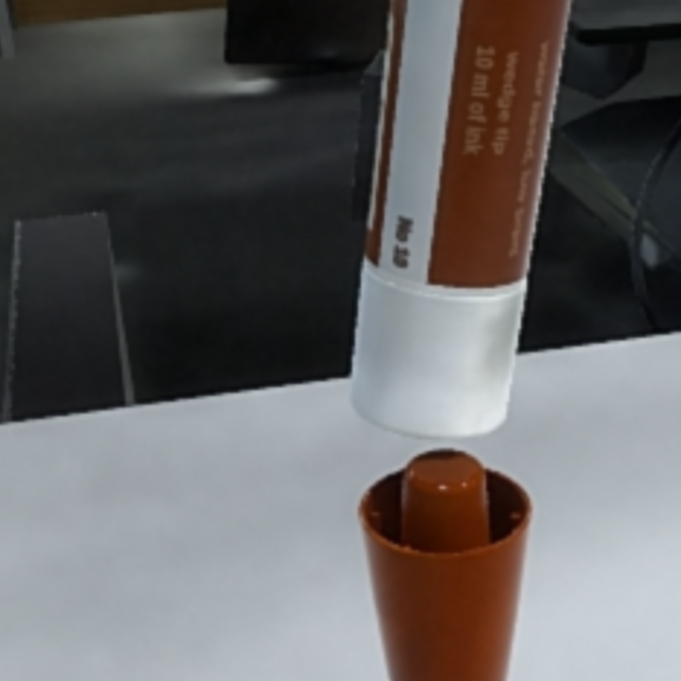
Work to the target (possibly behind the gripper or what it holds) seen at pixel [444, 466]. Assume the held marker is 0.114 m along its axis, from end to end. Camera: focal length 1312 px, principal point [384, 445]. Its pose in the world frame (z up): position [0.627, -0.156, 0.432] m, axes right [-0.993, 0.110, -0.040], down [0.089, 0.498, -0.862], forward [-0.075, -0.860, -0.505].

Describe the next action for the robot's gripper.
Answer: Tilt the held marker's back end 8° to the left and 5° toward the viewer, pivoting on its leading end. Move the held marker 1.7 mm to the right and 8.7 mm toward the viewer. Then push it straight on.
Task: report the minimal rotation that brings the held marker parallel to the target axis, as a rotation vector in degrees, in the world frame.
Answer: [-4, 9, 0]
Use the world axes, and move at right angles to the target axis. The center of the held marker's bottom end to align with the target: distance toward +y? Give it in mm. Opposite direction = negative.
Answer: +8.8
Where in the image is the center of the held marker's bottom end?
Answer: [427, 407]
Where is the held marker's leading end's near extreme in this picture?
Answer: [428, 441]
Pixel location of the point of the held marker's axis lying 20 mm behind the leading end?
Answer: [449, 236]
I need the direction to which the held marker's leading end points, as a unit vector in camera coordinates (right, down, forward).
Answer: [-0.10, 0.89, 0.43]
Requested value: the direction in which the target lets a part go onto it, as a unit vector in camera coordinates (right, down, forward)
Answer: [0.04, 0.86, 0.50]
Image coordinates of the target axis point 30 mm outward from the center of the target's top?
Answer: [439, 201]
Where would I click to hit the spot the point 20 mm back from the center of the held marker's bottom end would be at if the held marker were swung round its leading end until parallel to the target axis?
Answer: [422, 240]
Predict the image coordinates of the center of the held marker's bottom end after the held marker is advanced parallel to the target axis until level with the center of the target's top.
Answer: [427, 427]
